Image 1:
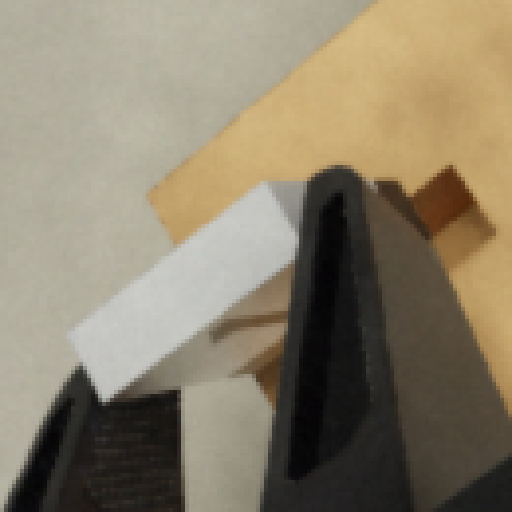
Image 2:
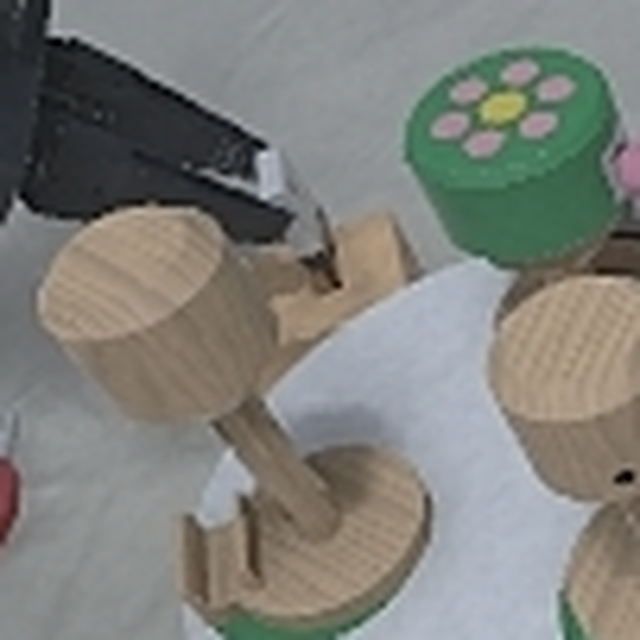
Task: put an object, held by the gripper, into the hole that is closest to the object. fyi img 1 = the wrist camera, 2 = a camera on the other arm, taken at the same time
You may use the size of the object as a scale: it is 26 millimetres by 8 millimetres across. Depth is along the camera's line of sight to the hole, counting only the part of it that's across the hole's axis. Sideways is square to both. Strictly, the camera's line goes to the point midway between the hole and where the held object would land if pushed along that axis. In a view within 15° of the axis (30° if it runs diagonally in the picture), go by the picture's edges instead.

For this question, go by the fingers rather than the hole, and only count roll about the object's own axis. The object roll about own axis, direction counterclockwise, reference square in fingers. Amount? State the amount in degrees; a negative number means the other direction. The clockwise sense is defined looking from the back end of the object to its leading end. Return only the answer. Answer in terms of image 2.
0
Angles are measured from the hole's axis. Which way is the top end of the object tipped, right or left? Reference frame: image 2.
It's tipped left.
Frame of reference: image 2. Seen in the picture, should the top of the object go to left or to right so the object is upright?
right
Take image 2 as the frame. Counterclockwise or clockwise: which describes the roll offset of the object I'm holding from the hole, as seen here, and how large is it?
Clockwise, 2°.
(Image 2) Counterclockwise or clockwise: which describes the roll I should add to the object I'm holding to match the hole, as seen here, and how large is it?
Counterclockwise, 2°.
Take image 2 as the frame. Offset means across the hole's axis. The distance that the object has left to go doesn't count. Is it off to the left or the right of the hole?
right
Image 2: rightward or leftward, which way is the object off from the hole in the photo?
rightward
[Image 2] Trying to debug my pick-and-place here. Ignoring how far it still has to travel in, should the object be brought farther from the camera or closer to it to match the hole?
Closer
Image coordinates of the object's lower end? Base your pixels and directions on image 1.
(331, 275)
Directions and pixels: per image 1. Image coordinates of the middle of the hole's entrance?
(382, 272)
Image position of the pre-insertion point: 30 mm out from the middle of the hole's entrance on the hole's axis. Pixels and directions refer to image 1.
(260, 274)
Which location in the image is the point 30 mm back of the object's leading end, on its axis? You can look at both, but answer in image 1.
(206, 290)
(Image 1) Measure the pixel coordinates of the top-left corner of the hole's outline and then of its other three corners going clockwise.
(271, 309), (451, 163), (498, 233), (314, 380)
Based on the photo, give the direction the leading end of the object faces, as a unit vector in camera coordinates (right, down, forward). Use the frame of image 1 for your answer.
[0.37, 0.16, 0.91]
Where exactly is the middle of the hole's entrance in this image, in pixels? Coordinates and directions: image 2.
(324, 268)
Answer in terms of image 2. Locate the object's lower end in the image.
(321, 248)
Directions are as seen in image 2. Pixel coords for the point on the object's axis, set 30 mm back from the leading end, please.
(277, 183)
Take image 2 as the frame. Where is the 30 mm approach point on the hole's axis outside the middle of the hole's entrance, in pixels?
(284, 203)
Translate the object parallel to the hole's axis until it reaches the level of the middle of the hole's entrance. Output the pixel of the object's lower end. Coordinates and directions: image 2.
(328, 260)
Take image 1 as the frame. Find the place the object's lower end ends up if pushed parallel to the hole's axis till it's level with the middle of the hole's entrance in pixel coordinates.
(354, 274)
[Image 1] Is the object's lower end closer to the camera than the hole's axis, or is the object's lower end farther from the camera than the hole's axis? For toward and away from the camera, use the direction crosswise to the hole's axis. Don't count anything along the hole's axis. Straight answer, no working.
farther
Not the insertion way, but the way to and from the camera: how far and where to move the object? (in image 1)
3.6 mm closer to the camera
